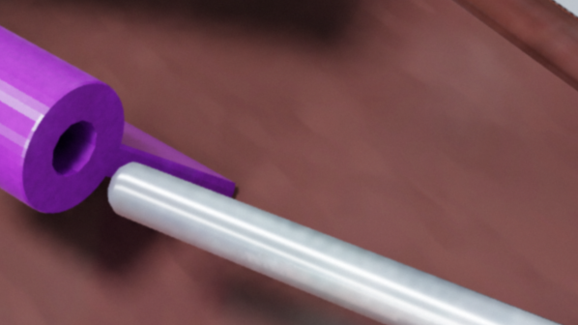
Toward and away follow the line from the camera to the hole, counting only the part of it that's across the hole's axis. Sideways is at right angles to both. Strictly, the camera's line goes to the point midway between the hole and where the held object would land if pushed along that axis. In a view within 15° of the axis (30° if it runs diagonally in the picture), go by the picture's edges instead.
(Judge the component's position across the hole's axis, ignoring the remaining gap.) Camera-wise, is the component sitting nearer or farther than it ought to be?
nearer

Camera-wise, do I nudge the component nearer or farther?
farther

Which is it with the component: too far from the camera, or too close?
Too close to the camera, 1.2 mm.

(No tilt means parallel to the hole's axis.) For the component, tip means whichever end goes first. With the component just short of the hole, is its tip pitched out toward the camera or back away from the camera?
Back away from the camera

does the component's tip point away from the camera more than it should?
yes

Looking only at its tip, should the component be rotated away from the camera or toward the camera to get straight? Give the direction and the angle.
Toward the camera, 4.2°

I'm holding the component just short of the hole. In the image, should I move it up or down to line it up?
up

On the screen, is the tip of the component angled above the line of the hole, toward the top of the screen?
No

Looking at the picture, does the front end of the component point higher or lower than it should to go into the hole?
lower
